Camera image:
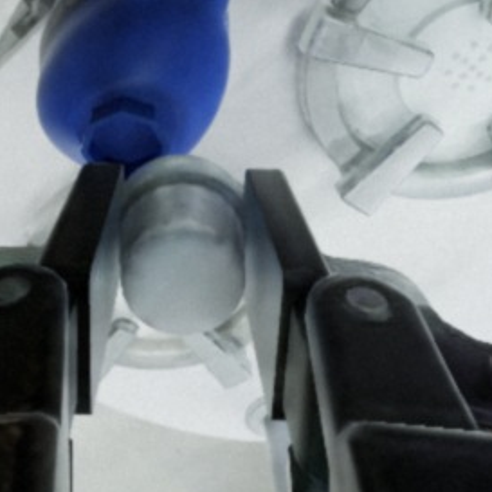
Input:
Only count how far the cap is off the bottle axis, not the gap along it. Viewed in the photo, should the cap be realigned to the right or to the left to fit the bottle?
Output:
Left
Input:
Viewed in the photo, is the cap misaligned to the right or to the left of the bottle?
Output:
Right
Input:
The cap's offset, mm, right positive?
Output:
11.6 mm
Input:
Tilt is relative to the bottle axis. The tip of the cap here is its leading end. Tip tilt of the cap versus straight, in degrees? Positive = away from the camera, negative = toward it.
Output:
+14°
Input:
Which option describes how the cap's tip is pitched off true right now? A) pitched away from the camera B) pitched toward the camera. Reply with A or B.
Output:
A
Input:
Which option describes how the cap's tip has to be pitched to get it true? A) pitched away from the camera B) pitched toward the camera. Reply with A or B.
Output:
B
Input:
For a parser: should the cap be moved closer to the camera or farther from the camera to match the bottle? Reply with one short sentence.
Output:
It should be moved farther from the camera.
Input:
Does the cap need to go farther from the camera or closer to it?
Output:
Farther from the camera, by 1.1 mm.
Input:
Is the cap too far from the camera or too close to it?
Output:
Too close to the camera, by 1.1 mm.
